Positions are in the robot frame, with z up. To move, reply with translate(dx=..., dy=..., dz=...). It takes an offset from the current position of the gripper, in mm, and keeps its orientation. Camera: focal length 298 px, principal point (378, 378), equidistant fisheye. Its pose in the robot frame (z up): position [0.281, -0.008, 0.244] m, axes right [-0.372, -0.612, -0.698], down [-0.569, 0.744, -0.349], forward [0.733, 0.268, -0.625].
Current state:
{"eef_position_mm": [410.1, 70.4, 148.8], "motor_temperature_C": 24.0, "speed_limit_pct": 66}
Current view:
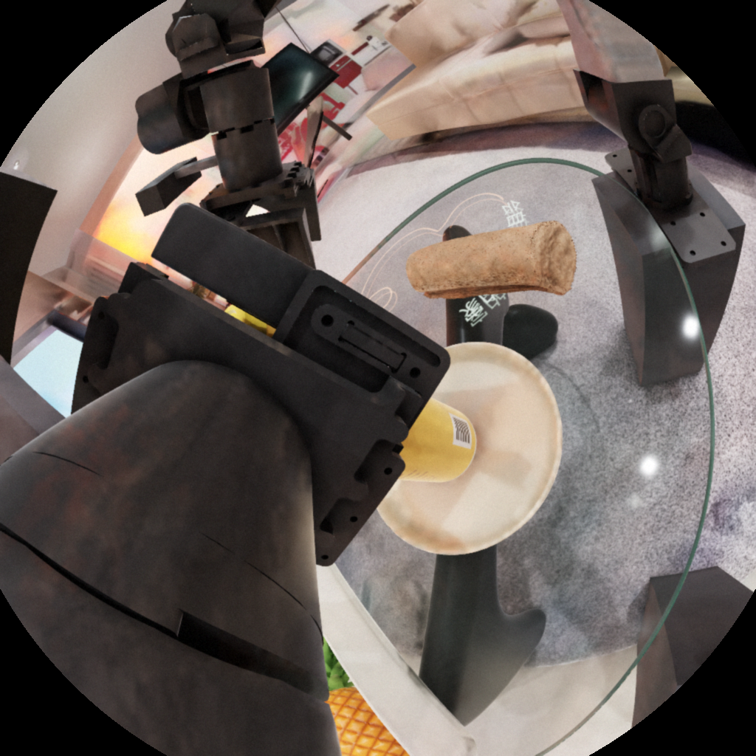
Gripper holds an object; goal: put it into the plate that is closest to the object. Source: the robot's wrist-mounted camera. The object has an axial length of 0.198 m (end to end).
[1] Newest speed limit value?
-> 66%
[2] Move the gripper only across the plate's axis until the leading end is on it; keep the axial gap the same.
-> translate(dx=1.3, dy=-2.3, dz=0.0)
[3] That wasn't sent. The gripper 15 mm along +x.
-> translate(dx=15.0, dy=0.0, dz=0.0)
